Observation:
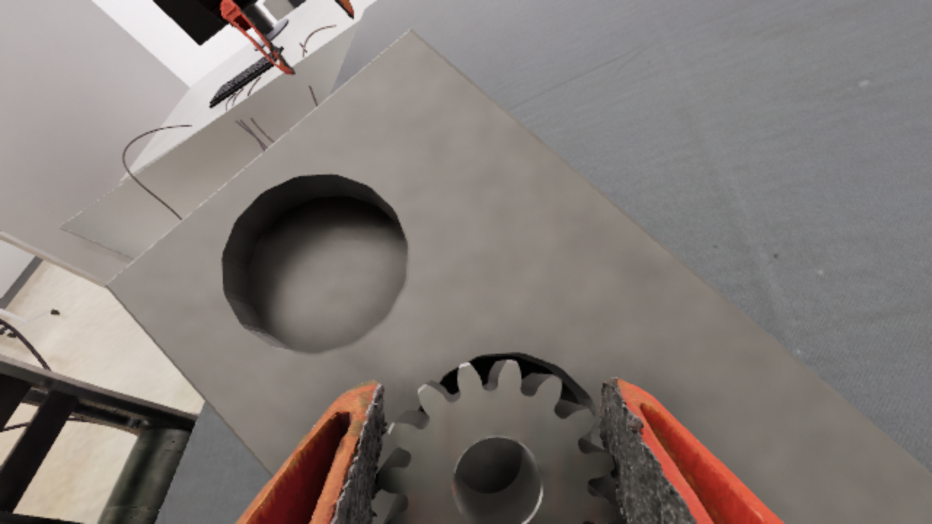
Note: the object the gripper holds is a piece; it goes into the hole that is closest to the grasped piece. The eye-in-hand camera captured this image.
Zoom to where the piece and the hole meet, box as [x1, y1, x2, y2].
[210, 64, 670, 524]
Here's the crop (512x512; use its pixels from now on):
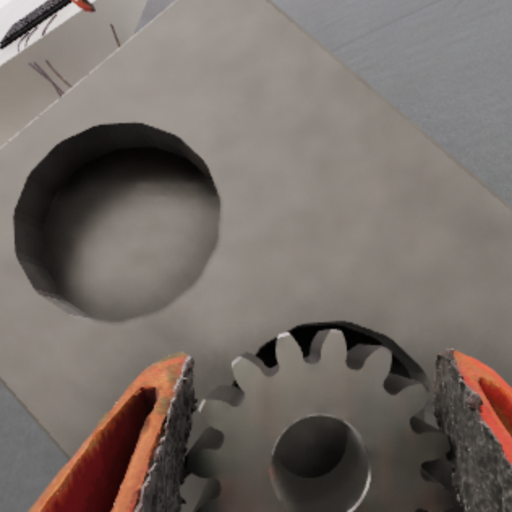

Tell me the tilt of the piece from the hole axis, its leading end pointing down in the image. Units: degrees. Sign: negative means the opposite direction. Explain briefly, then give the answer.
Leading end at [309, 436]
20 mm back along its center line: [317, 459]
If it were straight, that would be at [316, 456]
The difference has a component of 2.9 px down in the image
At about 6.54 px/mm, that's 2.9 / 6.54 = 0.4 mm
Its back end leans asin(0.4 / 20) = 1° that way, so its leading end points up in the image
So: -1

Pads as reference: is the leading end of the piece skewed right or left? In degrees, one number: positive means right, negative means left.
0

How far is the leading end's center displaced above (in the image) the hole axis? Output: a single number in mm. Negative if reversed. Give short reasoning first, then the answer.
Leading end at [309, 436], hole at [333, 435]
Gap along the axis ≈ 2.3 mm
Pushed straight in, it lands at [308, 435]
Its miss has a component of 0.8 px up in the image
Scale that way ≈ 5.17 px/mm
Offset = 0.8 / 5.17 = 0.2 mm
So: 0.2

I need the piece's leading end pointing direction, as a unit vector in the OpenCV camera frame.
[-0.02, 0.22, 0.98]
